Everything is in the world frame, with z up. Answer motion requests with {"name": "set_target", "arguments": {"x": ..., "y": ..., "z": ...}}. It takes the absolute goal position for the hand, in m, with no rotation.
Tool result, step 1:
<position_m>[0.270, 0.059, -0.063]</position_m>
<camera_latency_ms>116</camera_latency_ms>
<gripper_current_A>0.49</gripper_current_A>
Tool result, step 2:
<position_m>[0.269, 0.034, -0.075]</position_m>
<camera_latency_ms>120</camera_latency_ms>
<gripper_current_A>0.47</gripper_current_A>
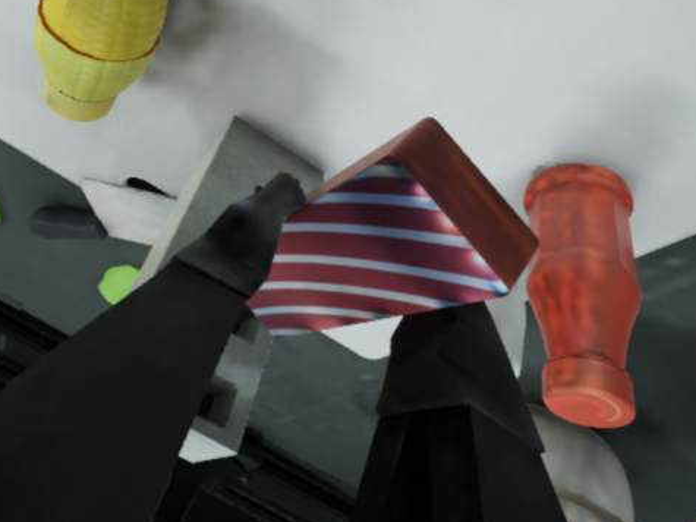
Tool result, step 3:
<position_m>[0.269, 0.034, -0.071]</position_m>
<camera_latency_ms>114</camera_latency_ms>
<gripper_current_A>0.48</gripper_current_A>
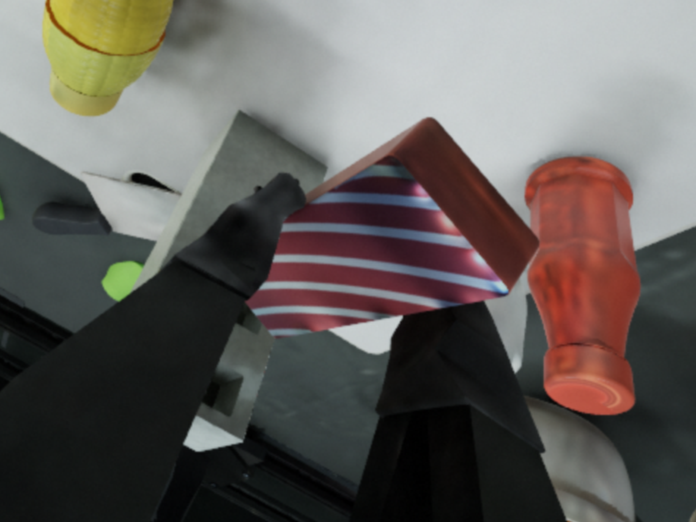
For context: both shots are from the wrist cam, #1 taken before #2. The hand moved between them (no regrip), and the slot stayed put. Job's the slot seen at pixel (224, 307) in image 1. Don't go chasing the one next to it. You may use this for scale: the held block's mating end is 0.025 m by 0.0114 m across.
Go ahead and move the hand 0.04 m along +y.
{"name": "set_target", "arguments": {"x": 0.269, "y": 0.074, "z": -0.071}}
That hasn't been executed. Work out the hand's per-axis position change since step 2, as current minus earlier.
[0.000, 0.000, 0.004]
